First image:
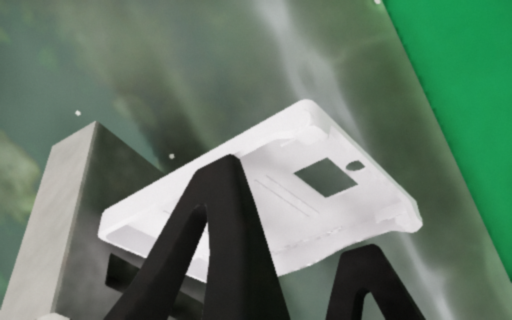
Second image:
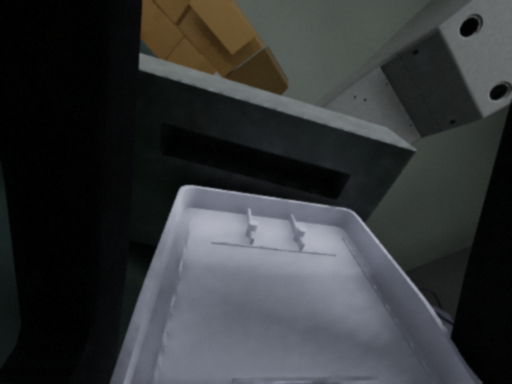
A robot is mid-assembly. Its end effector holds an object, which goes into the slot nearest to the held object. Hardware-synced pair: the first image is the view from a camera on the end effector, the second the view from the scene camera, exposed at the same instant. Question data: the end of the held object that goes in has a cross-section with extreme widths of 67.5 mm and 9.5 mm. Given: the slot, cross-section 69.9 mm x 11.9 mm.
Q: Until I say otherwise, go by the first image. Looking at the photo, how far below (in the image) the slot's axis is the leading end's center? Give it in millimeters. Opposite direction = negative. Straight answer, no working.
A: -16.7

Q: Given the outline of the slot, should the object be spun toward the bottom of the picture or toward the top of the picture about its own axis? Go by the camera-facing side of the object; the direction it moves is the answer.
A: up

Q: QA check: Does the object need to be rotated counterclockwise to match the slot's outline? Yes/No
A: No

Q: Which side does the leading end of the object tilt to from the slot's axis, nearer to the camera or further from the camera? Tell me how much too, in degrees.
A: 9 degrees further

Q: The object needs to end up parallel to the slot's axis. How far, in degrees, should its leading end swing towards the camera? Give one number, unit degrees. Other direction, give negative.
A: 9
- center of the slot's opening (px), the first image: [175, 303]
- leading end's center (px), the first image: [170, 257]
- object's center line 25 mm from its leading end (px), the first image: [218, 236]
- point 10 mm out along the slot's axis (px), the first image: [196, 295]
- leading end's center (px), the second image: [270, 207]
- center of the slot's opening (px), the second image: [255, 164]
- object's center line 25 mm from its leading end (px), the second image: [283, 254]
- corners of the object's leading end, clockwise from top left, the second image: [183, 183], [351, 208], [342, 226], [181, 205]
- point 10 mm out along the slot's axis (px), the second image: [254, 177]
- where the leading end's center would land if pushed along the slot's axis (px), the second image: [270, 199]
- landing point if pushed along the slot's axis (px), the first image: [160, 261]

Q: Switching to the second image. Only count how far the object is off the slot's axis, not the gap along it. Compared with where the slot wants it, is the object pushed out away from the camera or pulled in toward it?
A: Pushed out

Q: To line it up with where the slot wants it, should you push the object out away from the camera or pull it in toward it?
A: Pull in
